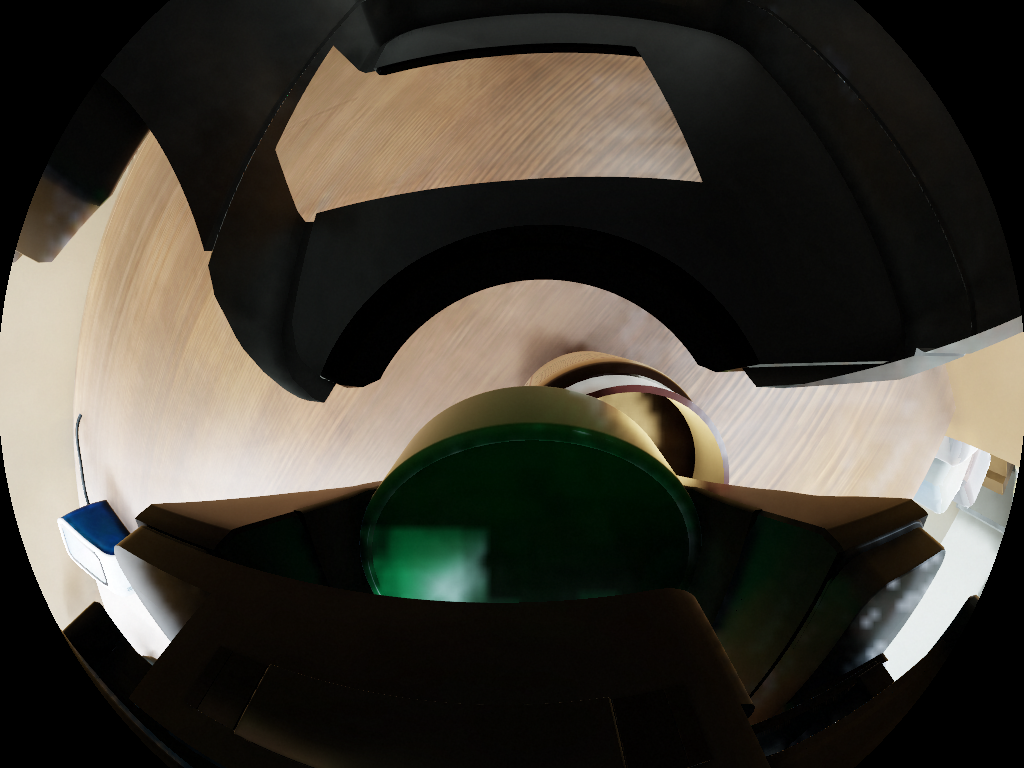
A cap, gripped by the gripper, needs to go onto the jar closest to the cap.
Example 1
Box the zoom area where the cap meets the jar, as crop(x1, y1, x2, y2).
crop(290, 188, 870, 768)
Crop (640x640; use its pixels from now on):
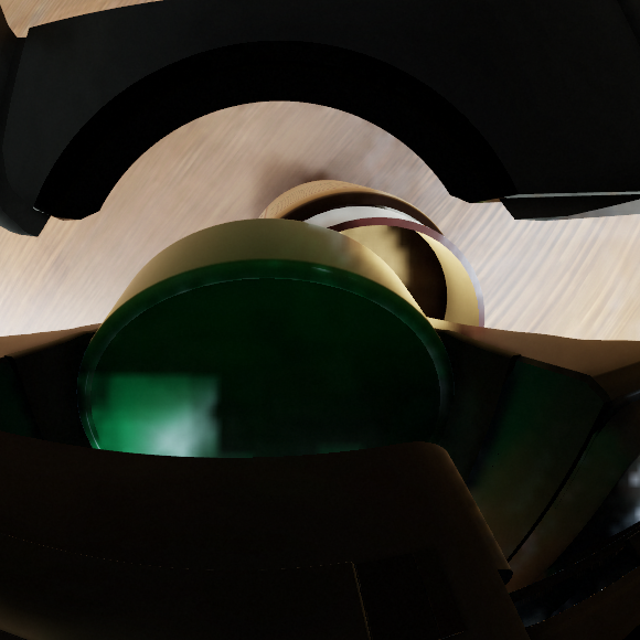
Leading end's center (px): (265, 372)
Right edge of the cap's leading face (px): (419, 334)
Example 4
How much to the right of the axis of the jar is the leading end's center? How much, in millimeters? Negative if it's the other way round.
-23.3
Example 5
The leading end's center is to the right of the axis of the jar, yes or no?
No
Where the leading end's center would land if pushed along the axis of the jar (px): (266, 359)
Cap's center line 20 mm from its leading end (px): (265, 440)
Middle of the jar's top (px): (369, 346)
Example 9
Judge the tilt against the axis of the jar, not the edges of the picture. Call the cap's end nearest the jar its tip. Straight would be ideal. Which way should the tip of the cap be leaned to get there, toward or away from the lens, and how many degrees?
Away from the lens, 6°
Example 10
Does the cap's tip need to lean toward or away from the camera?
It needs to lean away from the camera.
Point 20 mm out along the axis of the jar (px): (393, 395)
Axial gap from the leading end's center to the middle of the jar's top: 5.8 mm
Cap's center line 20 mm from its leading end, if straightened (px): (262, 432)
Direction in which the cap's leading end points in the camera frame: [0.05, -0.24, 0.97]
